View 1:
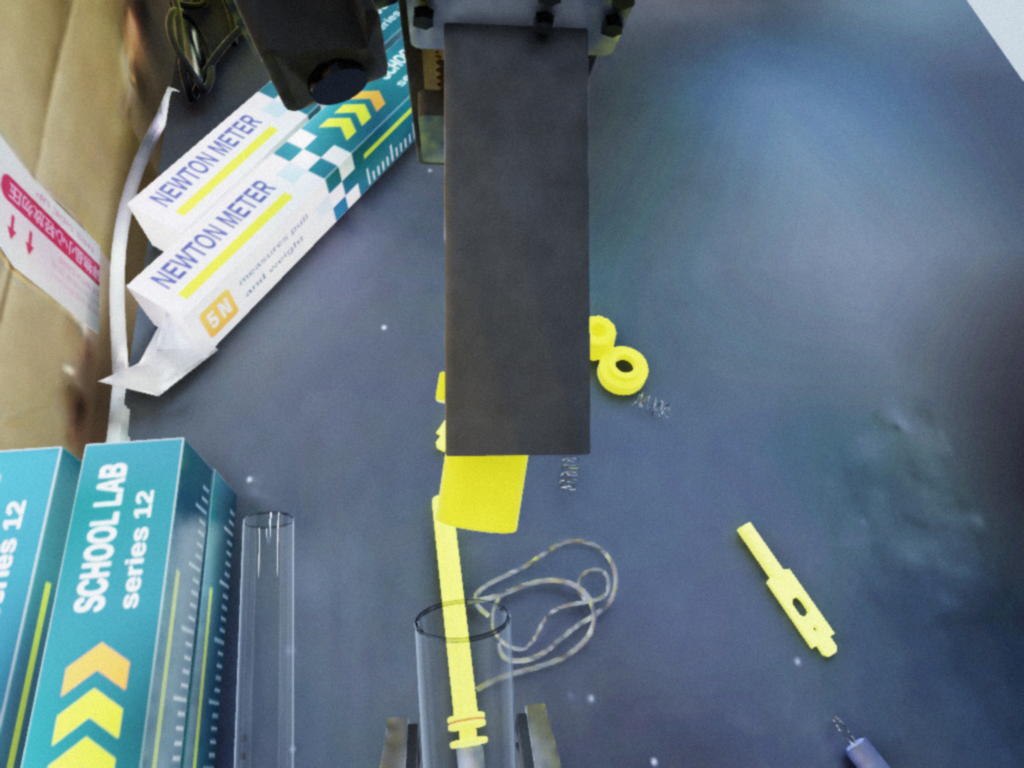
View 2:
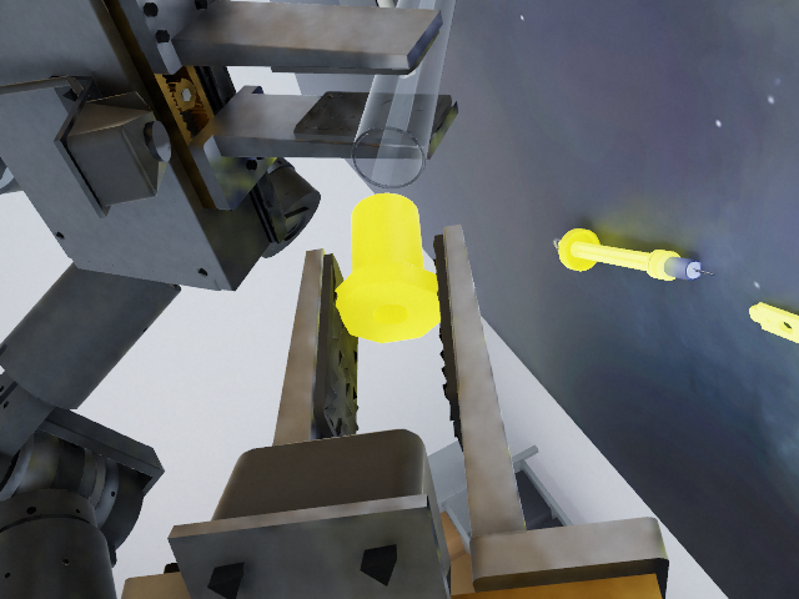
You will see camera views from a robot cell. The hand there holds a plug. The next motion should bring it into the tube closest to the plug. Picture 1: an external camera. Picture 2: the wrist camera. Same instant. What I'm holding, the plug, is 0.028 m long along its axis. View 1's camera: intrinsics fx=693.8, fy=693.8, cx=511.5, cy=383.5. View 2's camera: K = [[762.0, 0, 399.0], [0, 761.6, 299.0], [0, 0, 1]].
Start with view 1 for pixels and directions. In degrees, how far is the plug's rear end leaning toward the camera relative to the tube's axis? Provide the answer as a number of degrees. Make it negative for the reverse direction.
-9.0

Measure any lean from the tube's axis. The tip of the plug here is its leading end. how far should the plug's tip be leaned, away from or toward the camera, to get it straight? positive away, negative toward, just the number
+9.0°

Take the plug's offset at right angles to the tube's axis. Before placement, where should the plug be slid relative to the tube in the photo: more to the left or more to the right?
It should be slid more to the left.

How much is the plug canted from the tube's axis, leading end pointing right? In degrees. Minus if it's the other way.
-11.6

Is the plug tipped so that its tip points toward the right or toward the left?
Its tip points toward the left.

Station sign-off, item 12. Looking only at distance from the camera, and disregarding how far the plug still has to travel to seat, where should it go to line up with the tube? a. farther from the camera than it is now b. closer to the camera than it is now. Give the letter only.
b
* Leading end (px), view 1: (476, 525)
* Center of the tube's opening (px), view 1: (462, 617)
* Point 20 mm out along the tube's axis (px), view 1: (457, 517)
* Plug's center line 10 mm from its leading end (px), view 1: (483, 474)
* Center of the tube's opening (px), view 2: (388, 159)
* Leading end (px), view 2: (384, 215)
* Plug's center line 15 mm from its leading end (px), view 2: (387, 265)
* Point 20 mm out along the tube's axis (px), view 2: (375, 209)
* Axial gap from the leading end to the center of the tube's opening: 1.8 cm
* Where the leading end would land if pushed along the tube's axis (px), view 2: (395, 170)
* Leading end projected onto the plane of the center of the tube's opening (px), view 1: (480, 613)
